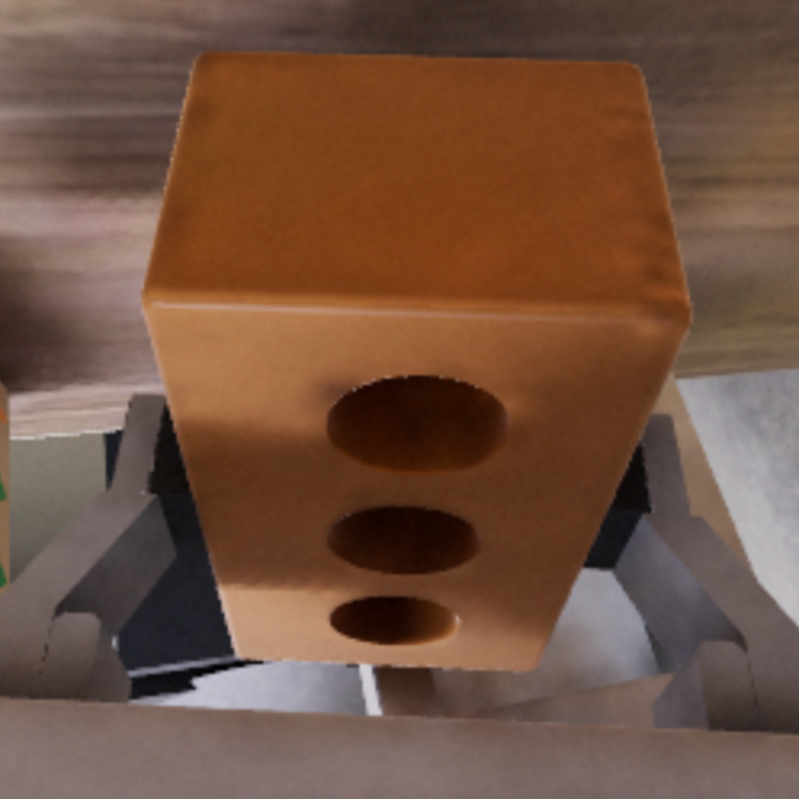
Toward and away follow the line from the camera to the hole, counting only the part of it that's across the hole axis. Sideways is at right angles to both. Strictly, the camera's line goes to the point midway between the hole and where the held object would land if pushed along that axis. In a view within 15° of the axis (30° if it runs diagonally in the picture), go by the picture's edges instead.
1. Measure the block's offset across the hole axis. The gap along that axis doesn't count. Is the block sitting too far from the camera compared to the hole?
No

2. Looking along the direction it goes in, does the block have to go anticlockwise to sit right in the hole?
Yes

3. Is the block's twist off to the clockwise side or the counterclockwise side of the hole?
clockwise

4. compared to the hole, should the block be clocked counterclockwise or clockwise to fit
counterclockwise

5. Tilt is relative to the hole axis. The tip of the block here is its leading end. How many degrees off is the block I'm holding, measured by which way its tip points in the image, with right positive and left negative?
2°

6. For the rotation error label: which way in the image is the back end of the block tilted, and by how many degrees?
Left, 2°

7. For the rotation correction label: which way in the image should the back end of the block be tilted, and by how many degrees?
Right, 2°

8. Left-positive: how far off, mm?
31.2 mm

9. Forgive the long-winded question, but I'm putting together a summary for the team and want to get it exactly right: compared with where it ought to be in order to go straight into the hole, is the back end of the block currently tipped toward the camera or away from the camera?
Away

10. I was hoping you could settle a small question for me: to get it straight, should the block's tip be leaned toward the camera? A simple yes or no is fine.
No
